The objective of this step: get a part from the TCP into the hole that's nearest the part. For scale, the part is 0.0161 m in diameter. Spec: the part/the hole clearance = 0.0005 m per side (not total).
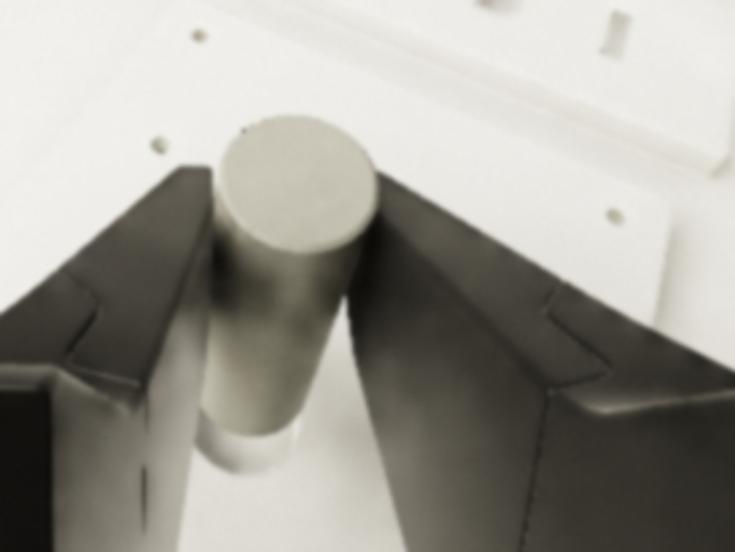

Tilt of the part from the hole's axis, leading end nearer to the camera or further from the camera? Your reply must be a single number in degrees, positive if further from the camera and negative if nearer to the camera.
1
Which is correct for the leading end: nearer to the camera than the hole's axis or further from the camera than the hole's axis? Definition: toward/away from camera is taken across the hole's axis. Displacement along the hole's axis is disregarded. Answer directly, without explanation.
Nearer
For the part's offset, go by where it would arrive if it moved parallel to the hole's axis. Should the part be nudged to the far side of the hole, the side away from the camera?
Yes
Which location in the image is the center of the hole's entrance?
[244, 414]
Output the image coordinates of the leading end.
[251, 377]
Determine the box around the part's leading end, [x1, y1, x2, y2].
[192, 322, 308, 438]
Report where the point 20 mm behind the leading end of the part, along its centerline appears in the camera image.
[267, 312]
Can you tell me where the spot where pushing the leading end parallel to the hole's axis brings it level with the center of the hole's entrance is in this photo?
[240, 428]
